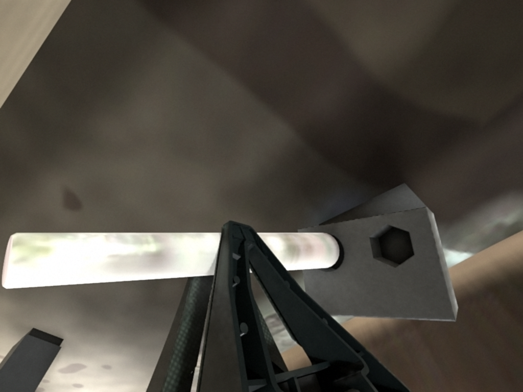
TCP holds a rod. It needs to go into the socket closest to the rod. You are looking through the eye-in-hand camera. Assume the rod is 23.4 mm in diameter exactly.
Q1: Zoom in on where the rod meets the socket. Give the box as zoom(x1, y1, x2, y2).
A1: zoom(250, 190, 360, 300)
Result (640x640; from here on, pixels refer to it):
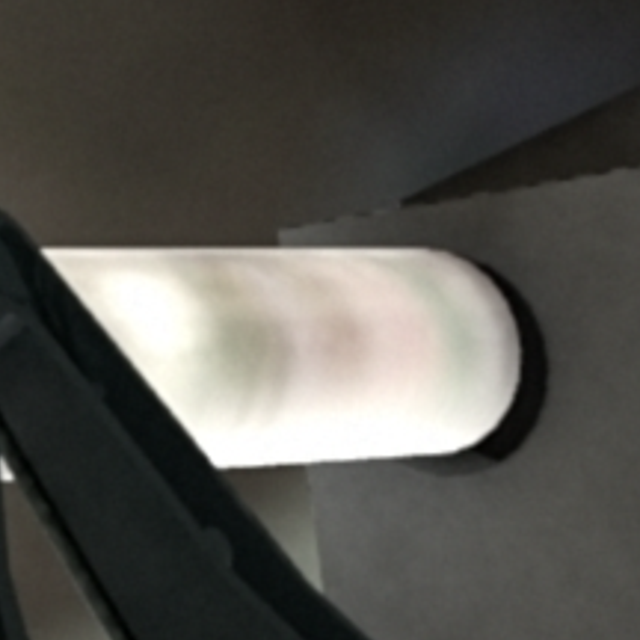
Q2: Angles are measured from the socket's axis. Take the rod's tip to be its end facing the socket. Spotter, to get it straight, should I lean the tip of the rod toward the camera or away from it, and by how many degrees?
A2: Away from the camera, 3°
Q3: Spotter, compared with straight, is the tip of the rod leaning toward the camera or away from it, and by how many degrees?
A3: Toward the camera, 3°
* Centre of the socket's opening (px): (440, 362)
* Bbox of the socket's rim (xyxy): [341, 251, 549, 477]
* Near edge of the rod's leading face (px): (522, 346)
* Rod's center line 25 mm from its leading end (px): (315, 352)
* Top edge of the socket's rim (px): (431, 251)
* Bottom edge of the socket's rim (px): (449, 477)
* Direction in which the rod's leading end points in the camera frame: [0.66, 0.14, 0.74]
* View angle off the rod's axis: 28°
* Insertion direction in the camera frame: [0.61, 0.15, 0.77]
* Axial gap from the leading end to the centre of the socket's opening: 0.0025 m
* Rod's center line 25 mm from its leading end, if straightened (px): (327, 351)
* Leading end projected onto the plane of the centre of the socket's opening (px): (437, 349)
